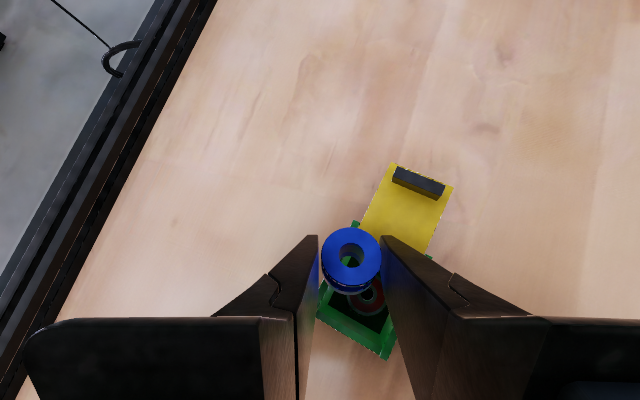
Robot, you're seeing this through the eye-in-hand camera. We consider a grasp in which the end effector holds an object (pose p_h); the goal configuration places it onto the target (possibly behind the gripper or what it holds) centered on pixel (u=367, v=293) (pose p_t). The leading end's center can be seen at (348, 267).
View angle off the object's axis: 17 degrees
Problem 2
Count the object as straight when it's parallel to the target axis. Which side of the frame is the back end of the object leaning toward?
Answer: Right
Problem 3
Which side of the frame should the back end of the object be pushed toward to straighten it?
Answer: Left
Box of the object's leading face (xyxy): [321, 241, 375, 295]
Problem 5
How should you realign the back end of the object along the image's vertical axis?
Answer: Tilt it down
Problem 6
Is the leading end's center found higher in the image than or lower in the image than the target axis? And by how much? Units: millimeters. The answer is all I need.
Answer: 10.2 mm higher
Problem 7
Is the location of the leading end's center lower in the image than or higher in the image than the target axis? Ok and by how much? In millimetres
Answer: 10.2 mm higher
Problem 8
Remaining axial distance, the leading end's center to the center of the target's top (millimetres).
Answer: Can't tell exactly from nearly end-on: probably 19 to 35 mm. A side view would help.
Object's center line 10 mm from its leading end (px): (350, 258)
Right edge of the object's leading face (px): (376, 268)
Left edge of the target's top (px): (345, 293)
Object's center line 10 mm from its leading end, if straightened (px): (346, 265)
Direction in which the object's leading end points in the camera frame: [0.02, 0.49, 0.87]
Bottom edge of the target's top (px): (367, 316)
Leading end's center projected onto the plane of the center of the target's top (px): (352, 270)
